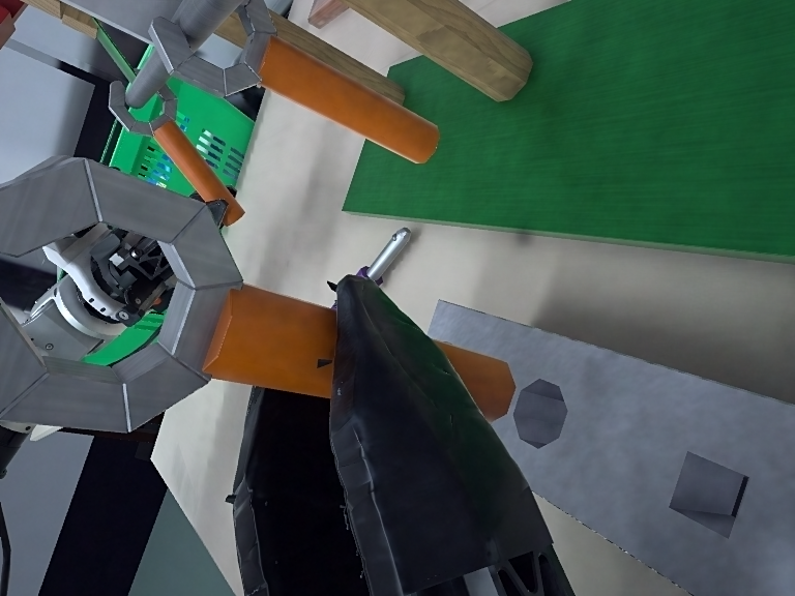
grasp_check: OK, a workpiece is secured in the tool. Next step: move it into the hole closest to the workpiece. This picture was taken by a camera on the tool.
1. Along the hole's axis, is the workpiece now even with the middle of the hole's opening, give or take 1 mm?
No
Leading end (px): (487,389)
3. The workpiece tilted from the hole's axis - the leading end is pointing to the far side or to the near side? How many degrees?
Far side, 7.6°
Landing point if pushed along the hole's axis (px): (569,410)
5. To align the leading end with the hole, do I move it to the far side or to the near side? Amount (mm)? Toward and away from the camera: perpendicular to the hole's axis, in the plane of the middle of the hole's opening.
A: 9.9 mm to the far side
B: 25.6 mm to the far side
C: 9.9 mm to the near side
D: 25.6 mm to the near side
A
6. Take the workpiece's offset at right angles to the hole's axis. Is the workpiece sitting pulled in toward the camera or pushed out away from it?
Pulled in toward the camera, 9.9 mm.
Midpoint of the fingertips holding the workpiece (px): (321,308)
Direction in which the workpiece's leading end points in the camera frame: [0.73, 0.25, 0.64]
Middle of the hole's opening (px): (539,413)
